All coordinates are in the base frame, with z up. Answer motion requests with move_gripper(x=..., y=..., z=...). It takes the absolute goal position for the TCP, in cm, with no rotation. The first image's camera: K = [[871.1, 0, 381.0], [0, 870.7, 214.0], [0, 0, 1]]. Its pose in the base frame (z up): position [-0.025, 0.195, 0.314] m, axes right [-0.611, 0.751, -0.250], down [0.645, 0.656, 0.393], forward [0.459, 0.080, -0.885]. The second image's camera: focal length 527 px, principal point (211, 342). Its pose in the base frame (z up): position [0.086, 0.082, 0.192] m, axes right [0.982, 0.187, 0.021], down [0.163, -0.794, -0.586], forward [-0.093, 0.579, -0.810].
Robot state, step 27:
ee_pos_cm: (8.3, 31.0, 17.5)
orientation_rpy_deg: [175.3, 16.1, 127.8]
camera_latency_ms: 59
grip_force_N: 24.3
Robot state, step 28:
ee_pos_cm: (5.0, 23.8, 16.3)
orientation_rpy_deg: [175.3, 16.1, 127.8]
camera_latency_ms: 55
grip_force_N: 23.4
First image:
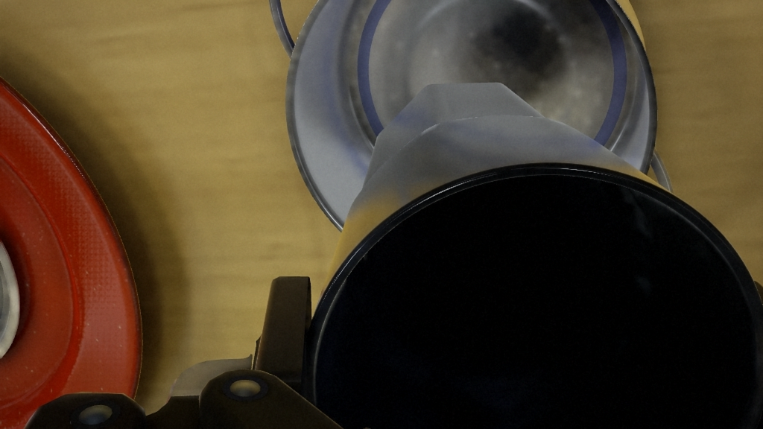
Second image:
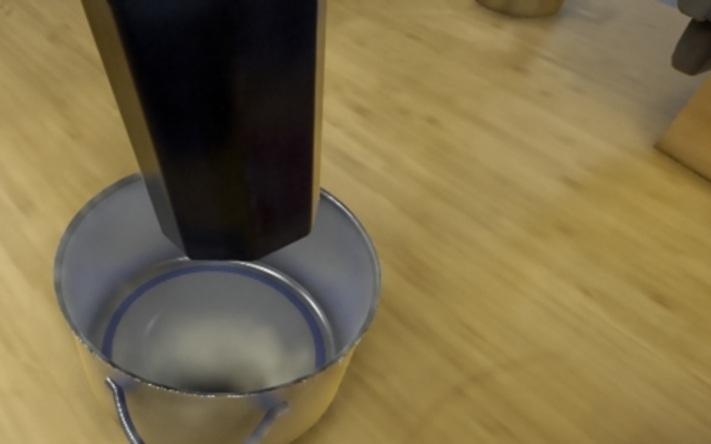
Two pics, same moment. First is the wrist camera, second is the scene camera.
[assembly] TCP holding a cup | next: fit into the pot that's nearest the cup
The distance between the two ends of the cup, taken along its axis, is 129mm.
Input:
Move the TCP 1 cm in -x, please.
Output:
move_gripper(x=4.0, y=23.8, z=16.3)
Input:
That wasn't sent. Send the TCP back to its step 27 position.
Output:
move_gripper(x=8.3, y=31.0, z=17.5)
